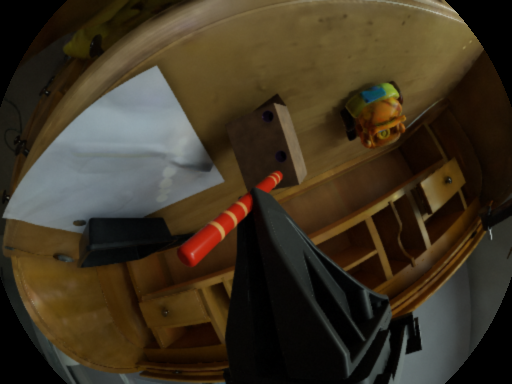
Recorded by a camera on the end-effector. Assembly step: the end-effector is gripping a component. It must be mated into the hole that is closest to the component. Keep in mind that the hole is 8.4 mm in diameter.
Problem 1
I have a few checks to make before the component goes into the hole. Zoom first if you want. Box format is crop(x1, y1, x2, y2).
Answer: crop(240, 110, 340, 210)
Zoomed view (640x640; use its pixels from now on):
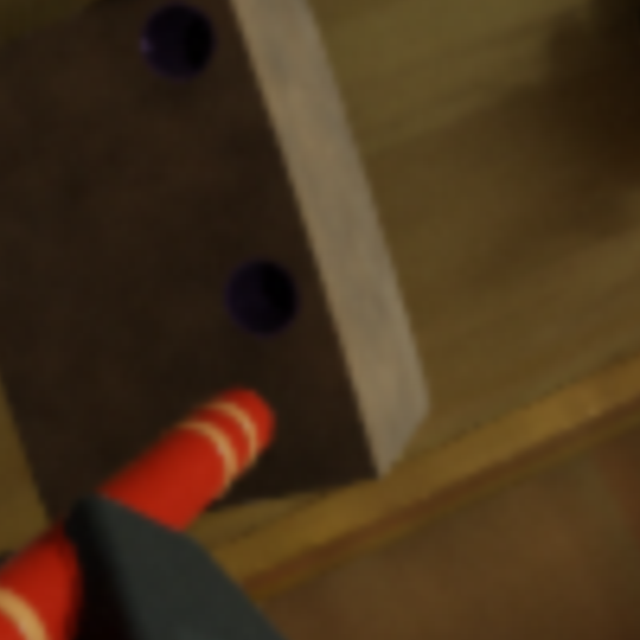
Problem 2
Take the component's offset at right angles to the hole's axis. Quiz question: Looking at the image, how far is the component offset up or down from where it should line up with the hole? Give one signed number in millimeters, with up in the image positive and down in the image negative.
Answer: -8.5 mm
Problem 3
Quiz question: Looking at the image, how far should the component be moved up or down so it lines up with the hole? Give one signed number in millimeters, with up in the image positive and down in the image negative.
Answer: +8.5 mm
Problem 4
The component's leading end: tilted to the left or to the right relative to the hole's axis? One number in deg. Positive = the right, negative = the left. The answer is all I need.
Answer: -1
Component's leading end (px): (242, 419)
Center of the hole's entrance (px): (261, 298)
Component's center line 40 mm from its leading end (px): (70, 572)
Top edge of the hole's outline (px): (262, 262)
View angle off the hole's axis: 21 degrees
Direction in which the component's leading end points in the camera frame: [0.41, -0.35, 0.84]
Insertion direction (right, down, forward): [0.43, -0.35, 0.84]
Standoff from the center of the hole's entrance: 19.9 mm
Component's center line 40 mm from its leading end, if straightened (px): (61, 568)
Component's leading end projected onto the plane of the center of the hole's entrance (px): (297, 373)
